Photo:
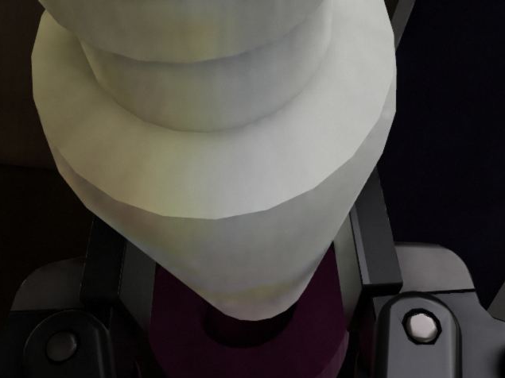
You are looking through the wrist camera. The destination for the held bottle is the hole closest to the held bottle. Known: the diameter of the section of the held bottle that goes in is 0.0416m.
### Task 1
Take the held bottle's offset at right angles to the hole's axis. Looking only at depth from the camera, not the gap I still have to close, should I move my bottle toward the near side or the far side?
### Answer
Toward the far side.
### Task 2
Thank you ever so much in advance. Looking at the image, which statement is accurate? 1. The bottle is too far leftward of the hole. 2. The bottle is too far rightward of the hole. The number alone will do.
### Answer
2
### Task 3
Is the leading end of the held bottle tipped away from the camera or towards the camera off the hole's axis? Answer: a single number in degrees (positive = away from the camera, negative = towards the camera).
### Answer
22
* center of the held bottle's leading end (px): [253, 261]
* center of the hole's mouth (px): [245, 297]
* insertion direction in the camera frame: [0.14, 0.62, 0.77]
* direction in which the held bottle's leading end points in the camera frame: [0.03, 0.31, 0.95]
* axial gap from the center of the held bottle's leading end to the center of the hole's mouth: 32.2 mm
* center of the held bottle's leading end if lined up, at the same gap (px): [231, 258]
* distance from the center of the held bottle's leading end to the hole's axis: 8.3 mm
